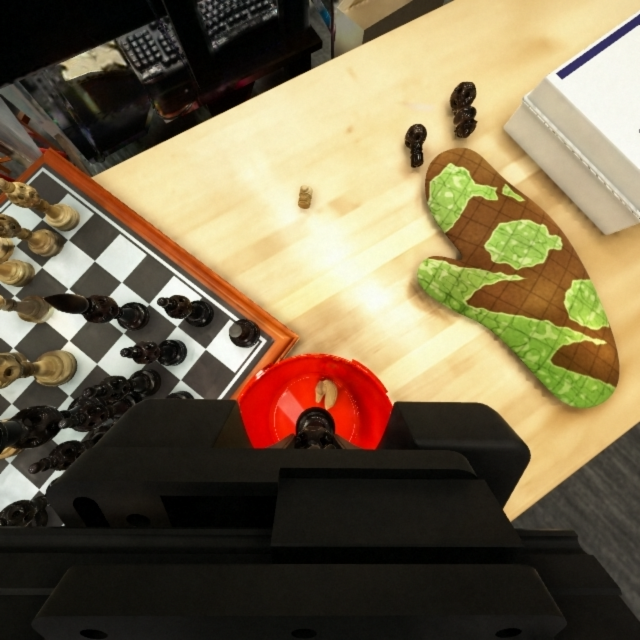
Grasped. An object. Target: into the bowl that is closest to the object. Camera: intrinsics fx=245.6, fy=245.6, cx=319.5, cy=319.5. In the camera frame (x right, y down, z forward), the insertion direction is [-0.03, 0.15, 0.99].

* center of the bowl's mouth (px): (314, 443)
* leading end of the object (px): (315, 427)
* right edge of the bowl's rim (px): (400, 440)
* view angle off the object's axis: 15°
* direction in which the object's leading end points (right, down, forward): [-0.03, 0.16, 0.99]
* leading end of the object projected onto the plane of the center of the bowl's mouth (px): (315, 426)
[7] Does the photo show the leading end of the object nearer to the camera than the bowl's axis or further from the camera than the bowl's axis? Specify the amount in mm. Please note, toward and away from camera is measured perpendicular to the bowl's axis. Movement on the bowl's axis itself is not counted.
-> nearer, 12.6 mm
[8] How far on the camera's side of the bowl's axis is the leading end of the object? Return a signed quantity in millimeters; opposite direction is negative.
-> 12.6
